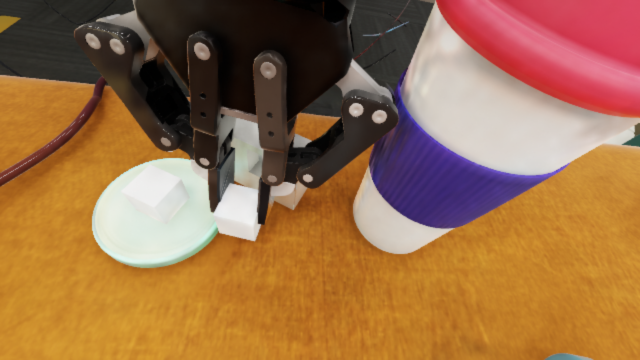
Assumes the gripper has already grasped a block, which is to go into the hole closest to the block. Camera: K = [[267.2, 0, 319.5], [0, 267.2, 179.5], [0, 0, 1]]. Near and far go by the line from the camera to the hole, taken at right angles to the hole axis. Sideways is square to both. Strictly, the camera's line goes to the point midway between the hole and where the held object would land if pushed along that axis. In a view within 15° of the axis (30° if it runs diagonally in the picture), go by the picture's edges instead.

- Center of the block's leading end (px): (248, 197)
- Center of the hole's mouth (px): (263, 168)
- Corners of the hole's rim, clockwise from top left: (246, 148), (279, 163), (278, 186), (248, 172)
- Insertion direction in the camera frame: [0.41, -0.69, 0.60]
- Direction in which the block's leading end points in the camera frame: [0.18, -0.77, 0.61]
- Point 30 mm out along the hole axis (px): (237, 199)
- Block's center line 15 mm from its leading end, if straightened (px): (235, 214)
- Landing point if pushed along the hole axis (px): (265, 175)
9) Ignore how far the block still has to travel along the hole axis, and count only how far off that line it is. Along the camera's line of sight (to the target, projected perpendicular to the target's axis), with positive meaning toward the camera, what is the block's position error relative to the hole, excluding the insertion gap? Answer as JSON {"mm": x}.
{"mm": -5.4}
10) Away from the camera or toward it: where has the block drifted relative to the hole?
Away from it
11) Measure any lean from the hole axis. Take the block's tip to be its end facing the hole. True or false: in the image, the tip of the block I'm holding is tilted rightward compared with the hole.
False
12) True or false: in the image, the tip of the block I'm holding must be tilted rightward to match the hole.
True
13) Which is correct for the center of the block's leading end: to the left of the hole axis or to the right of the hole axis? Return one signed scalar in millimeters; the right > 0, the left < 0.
4.7
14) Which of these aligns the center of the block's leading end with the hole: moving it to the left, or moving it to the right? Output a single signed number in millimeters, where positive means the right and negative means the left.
-4.7
